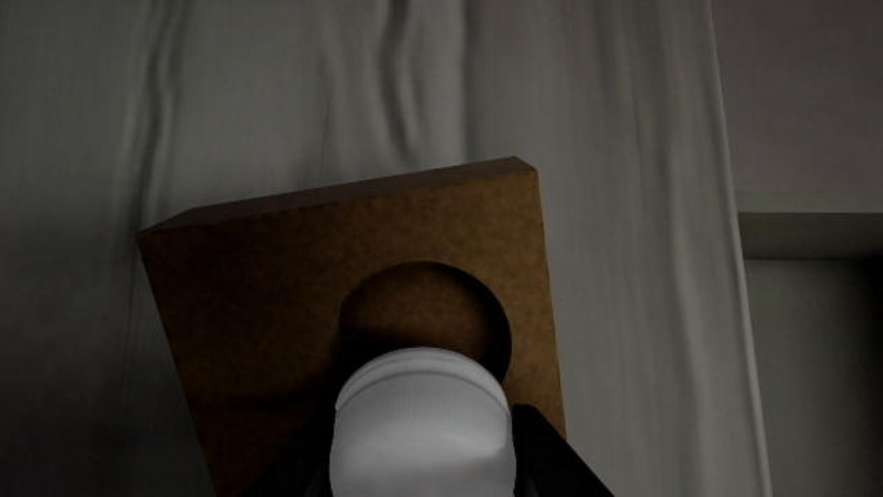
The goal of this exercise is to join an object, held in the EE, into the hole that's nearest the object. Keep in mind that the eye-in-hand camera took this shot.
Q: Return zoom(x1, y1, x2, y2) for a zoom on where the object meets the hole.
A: zoom(130, 57, 570, 497)
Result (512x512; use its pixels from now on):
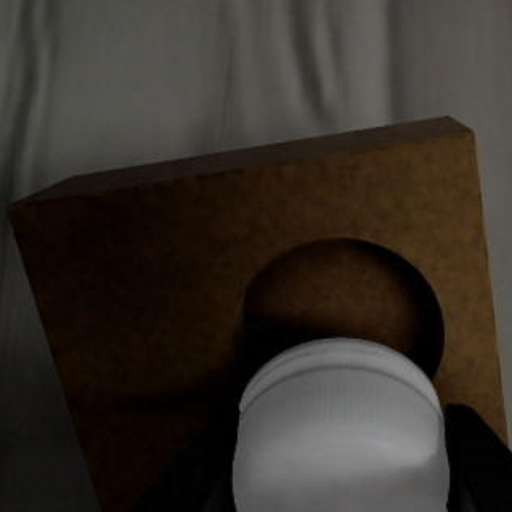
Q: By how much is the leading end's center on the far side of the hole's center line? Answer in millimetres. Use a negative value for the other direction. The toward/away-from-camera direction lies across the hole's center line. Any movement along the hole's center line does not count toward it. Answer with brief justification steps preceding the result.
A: Leading end at [339, 421], hole at [339, 339]
Gap along the axis ≈ 8.8 mm
Pushed straight in, it lands at [340, 392]
Its miss has a component of 53.1 px farther from the camera
Scale that way ≈ 5.28 px/mm
Offset = 53.1 / 5.28 = 10.1 mm
So: 10.1
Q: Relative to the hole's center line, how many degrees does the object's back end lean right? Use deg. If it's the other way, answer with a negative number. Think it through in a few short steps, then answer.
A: Leading end at [339, 421]
10 mm back along its center line: [339, 468]
If it were straight, that would be at [339, 459]
The difference has a component of 0.4 px right
At about 6.87 px/mm, that's 0.4 / 6.87 = 0.1 mm
Its back end leans asin(0.1 / 10) = 1° that way, so its leading end points left
So: 1
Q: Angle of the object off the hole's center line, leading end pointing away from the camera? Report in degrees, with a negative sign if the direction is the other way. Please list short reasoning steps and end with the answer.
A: If it were straight, the object would be seen about 32° from end-on
It's seen about 42° from end-on
Its back end leans 42 - 32 = 10° farther from the camera, so its leading end points closer to the camera
So: -10
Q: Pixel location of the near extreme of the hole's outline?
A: [340, 237]
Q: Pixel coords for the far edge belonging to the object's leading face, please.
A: [338, 495]
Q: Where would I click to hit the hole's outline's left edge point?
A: [232, 338]
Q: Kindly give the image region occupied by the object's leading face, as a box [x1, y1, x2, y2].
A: [238, 336, 439, 495]
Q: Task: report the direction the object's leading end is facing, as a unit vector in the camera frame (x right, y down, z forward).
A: [-0.03, -0.41, 0.91]
